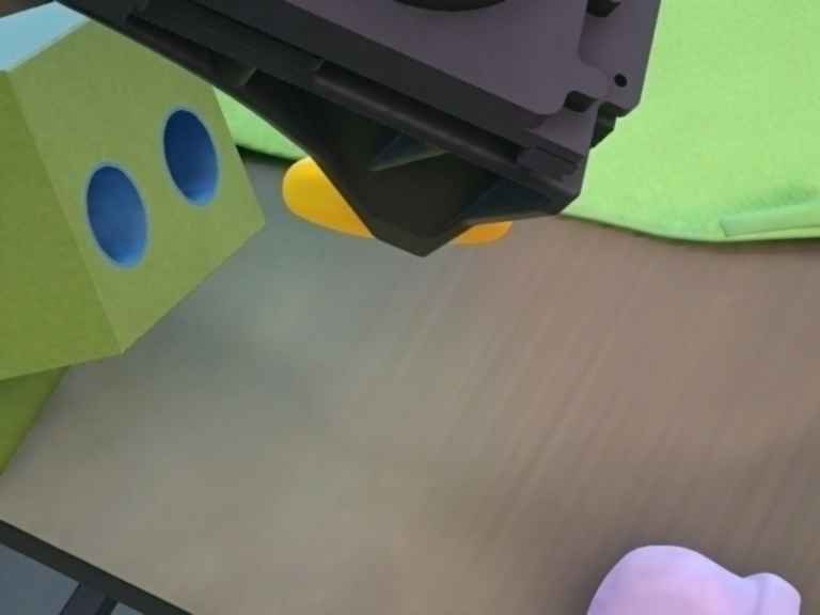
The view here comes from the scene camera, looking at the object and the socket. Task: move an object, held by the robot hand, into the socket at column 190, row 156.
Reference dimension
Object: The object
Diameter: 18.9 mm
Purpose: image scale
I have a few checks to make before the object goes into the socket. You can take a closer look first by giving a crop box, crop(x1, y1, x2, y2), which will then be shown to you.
crop(90, 10, 440, 360)
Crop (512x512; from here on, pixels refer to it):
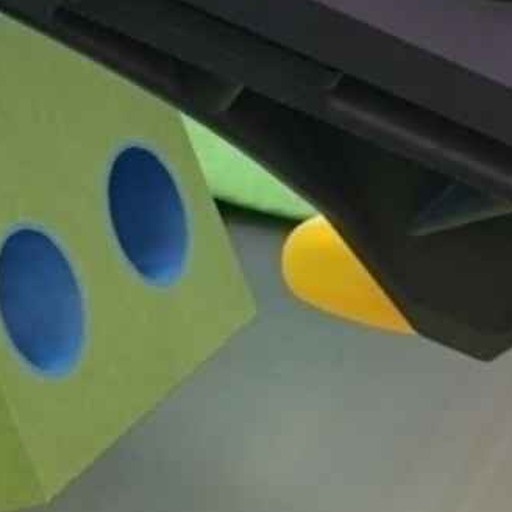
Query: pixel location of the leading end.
[286, 258]
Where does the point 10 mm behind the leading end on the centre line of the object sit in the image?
[351, 263]
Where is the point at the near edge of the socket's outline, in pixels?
[112, 222]
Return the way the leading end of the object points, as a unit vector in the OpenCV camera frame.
[-0.93, -0.08, 0.35]
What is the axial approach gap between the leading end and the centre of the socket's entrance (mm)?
17.3 mm
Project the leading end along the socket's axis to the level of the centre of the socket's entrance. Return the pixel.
[186, 283]
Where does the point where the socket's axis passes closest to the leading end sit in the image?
[249, 187]
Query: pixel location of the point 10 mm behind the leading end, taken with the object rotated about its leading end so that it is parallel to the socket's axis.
[346, 244]
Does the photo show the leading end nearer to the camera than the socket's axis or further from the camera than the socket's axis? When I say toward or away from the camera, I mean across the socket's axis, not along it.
further
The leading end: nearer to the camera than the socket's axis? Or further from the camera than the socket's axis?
further
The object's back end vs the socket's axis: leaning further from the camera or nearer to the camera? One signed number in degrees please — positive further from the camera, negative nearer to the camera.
5
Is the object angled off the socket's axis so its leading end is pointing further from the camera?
no
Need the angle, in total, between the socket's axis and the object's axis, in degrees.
17°
